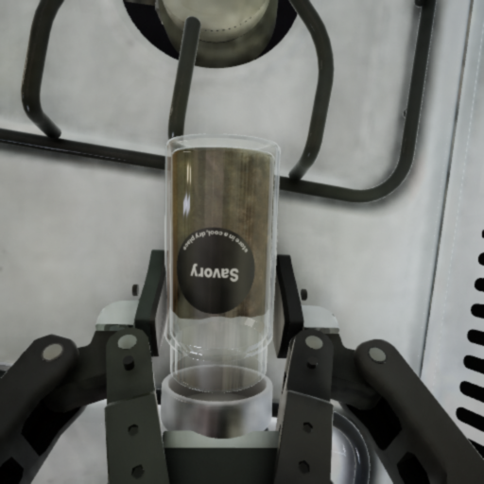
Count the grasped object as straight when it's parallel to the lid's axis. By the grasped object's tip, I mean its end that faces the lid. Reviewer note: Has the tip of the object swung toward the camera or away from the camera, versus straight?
The tip has swung 9° away from the camera.
